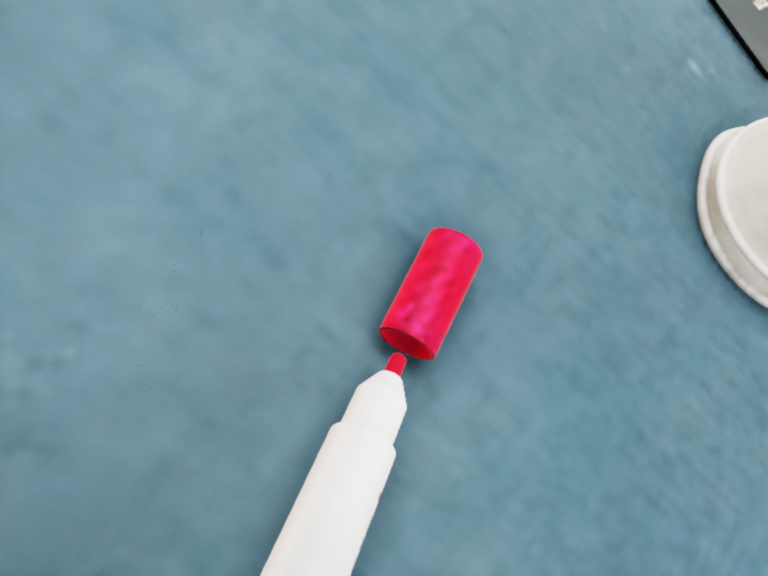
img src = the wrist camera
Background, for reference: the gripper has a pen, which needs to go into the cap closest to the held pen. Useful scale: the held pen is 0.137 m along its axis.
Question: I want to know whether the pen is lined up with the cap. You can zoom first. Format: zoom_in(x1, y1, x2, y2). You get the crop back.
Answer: zoom_in(300, 250, 520, 470)
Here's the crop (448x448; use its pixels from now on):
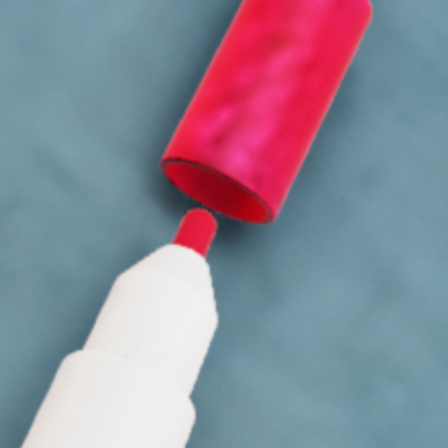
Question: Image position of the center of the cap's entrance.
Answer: (216, 192)
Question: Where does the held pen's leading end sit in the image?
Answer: (203, 214)
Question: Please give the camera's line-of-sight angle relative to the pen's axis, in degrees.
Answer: 54 degrees
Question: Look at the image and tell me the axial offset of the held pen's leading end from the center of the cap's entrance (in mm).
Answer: 5.0 mm
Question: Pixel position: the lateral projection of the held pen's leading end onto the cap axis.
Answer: (198, 228)
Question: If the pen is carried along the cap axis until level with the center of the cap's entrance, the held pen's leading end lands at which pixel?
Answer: (222, 177)
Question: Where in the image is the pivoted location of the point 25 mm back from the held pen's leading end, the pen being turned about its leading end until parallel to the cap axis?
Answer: (103, 416)
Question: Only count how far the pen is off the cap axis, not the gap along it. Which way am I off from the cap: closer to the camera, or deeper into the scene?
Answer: Closer to the camera.
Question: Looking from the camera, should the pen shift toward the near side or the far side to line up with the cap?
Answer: Far side
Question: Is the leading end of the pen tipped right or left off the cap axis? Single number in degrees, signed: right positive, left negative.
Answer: -3
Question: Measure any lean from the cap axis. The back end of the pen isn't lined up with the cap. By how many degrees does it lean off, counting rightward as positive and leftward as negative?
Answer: +3°
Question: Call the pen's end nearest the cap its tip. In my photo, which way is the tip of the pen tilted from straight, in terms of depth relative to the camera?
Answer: Away from the camera
